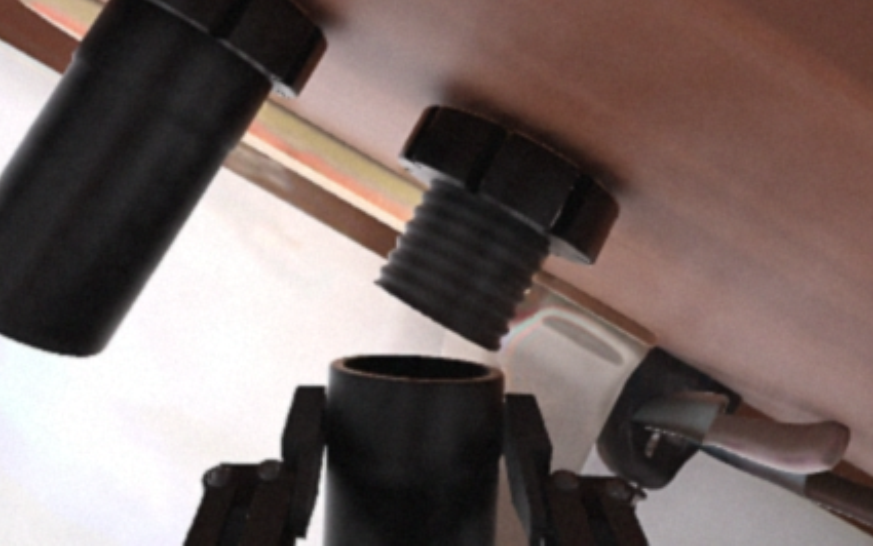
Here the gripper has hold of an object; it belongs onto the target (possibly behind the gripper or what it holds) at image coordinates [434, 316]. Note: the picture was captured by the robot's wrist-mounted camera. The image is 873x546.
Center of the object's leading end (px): [416, 366]
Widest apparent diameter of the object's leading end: 176 px
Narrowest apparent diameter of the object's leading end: 27 px
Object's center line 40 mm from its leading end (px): [408, 541]
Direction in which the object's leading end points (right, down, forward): [0.05, -0.98, 0.17]
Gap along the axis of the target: 0.0126 m
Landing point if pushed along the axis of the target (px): [441, 320]
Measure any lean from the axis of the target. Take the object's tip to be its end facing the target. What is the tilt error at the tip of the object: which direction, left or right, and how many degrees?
Left, 27°
